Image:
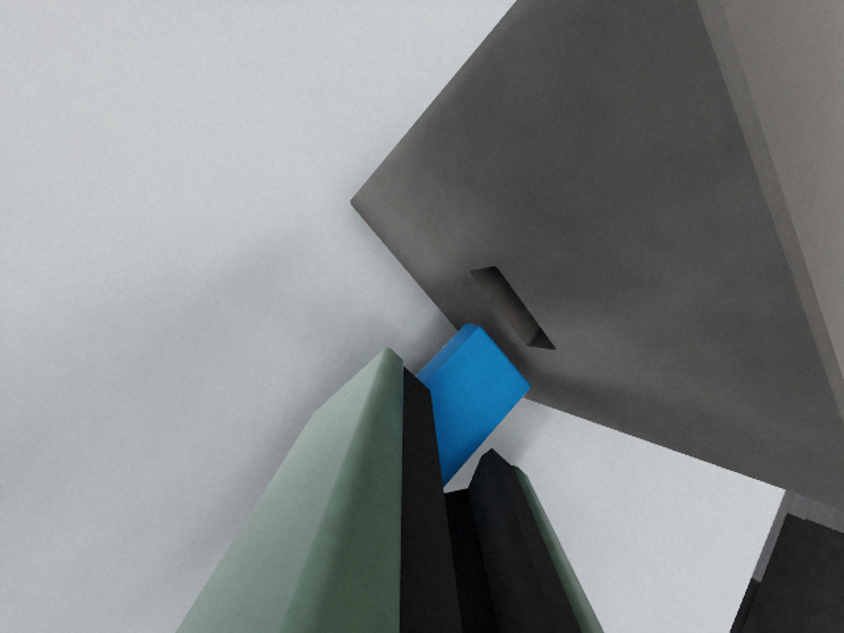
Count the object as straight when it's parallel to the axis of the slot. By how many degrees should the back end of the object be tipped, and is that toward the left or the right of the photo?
4°, toward the right.
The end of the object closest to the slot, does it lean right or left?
It leans right.
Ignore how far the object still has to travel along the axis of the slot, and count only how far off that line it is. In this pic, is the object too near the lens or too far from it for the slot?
Too far
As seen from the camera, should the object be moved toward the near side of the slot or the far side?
near
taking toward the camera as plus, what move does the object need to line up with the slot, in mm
+15 mm
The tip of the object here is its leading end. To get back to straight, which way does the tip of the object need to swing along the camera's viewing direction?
Away from the camera
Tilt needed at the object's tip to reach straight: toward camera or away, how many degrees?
Away, 7°
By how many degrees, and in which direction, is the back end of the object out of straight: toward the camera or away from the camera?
7°, away from the camera
